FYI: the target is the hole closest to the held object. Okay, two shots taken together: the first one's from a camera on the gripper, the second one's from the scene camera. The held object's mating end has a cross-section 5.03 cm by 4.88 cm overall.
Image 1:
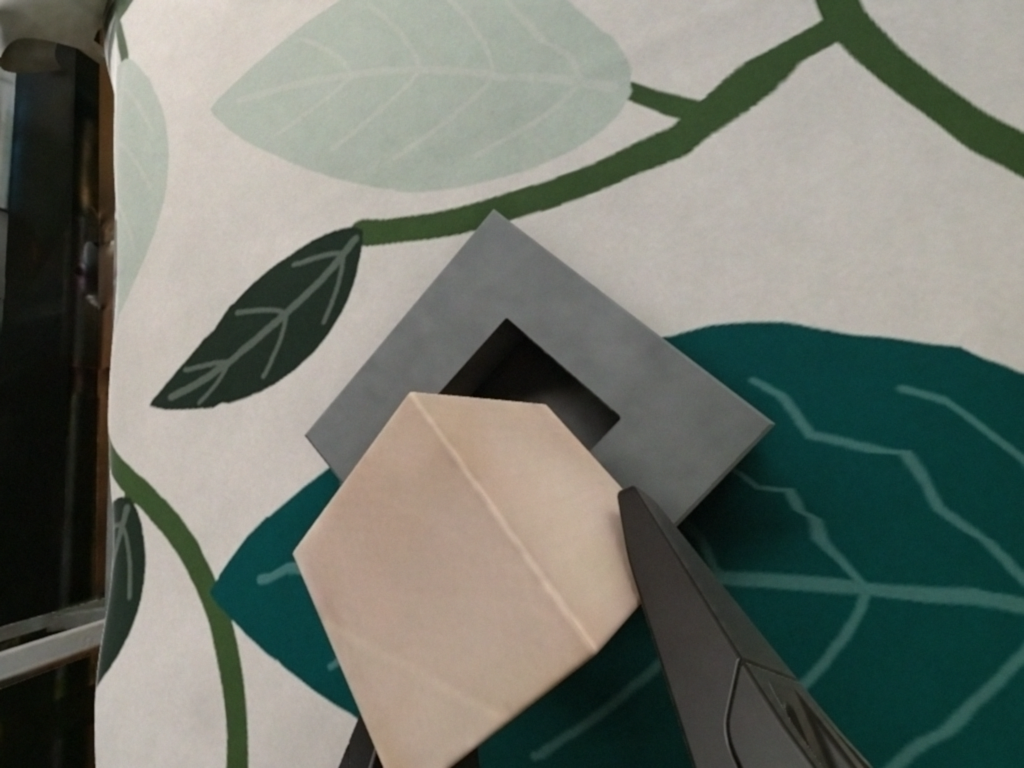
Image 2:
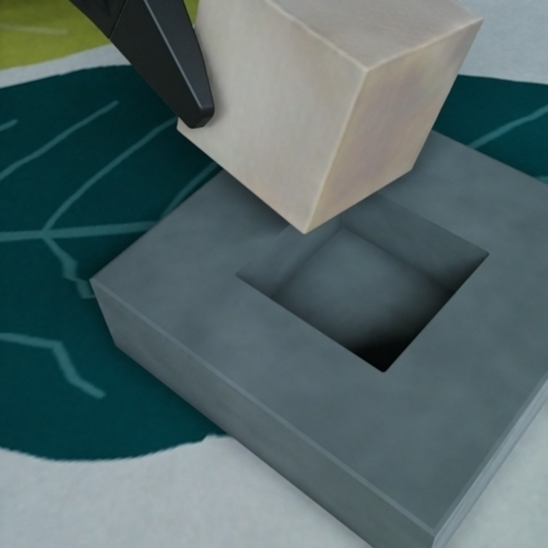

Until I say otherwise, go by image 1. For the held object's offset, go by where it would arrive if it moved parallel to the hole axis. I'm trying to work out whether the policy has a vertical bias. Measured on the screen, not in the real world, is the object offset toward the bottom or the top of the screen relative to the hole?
Bottom
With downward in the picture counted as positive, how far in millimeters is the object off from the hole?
+31 mm
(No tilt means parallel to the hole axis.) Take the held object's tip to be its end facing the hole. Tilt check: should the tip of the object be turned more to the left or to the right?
left
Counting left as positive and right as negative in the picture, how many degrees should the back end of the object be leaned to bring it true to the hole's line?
-16°
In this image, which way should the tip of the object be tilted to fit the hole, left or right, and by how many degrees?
Left, 16 degrees
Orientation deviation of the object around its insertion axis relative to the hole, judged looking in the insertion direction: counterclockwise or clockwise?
clockwise
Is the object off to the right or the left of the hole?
It's off to the right.
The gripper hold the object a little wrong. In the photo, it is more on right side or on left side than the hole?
Right side
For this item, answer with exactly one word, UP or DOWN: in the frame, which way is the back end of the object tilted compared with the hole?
DOWN
